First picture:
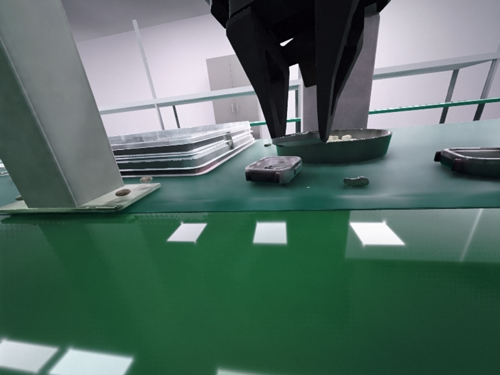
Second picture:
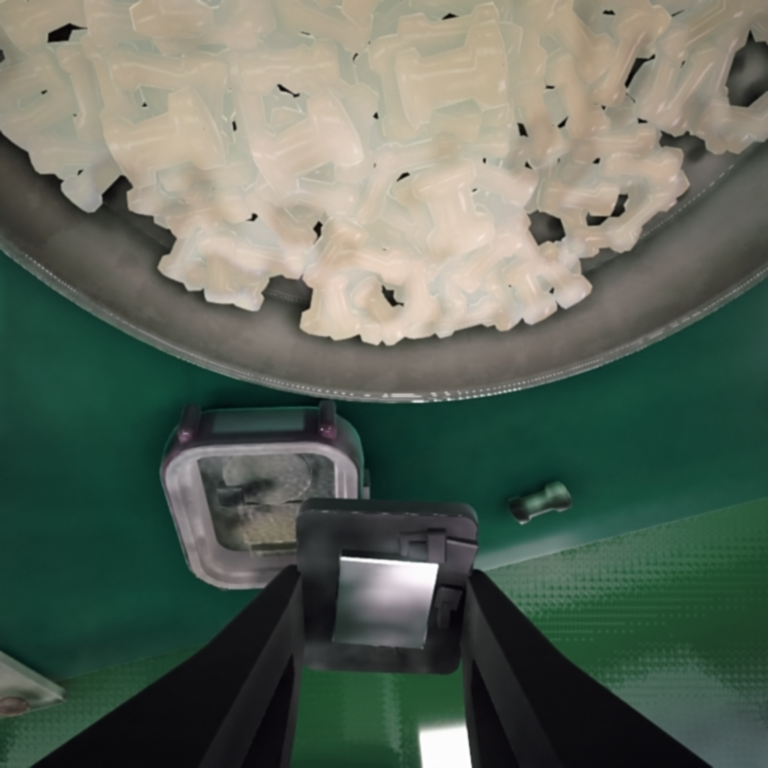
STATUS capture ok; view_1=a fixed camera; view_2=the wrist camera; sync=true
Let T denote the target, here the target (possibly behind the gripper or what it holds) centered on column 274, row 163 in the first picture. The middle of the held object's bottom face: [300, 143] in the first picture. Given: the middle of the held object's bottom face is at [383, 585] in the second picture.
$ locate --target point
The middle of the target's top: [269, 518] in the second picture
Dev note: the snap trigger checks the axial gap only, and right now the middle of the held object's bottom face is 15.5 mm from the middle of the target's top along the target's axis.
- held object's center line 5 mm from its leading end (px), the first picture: [300, 135]
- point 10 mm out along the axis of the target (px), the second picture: [266, 564]
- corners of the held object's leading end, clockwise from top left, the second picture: [297, 495], [478, 502], [456, 660], [303, 655]
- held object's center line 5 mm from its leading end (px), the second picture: [383, 607]
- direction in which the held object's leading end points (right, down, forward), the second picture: [0.01, -0.48, 0.88]
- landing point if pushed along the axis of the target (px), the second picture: [377, 513]
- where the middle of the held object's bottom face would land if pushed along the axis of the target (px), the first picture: [300, 164]
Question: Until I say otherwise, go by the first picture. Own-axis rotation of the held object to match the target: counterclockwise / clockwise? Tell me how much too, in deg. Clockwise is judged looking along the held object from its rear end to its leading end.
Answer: 1° counterclockwise
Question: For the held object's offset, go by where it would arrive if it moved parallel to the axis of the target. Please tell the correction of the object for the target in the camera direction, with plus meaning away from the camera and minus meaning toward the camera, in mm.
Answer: +7 mm
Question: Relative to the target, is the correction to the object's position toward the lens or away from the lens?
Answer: Away from the lens
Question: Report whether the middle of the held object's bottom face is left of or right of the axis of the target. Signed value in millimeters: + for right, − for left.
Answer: +19
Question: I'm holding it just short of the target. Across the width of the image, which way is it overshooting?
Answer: To the right.
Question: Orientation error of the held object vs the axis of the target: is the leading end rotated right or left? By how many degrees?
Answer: 1° right
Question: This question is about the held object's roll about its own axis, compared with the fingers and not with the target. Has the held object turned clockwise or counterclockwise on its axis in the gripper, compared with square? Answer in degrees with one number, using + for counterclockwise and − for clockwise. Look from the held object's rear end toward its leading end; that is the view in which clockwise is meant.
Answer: -1
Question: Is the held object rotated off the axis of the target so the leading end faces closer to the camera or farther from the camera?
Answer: closer
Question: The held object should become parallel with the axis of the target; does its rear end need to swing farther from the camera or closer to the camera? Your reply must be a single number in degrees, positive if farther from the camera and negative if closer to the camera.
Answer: -14
